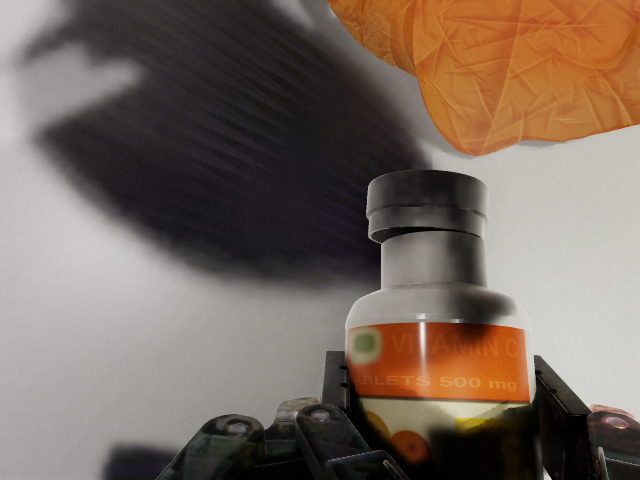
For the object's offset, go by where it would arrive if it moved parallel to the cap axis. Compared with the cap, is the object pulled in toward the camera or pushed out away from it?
Pulled in
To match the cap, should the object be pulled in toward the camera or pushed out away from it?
Pushed out
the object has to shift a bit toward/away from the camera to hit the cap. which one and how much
away, 2.8 mm
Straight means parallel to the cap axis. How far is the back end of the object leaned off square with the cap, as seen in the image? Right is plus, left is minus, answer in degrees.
4.0°
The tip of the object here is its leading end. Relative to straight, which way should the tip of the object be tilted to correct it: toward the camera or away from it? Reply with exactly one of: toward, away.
toward
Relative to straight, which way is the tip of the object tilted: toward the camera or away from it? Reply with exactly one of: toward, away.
away
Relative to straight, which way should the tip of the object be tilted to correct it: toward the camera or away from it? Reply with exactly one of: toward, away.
toward
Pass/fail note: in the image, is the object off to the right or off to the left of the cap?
Off to the right
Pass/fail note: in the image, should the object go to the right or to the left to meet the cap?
To the left
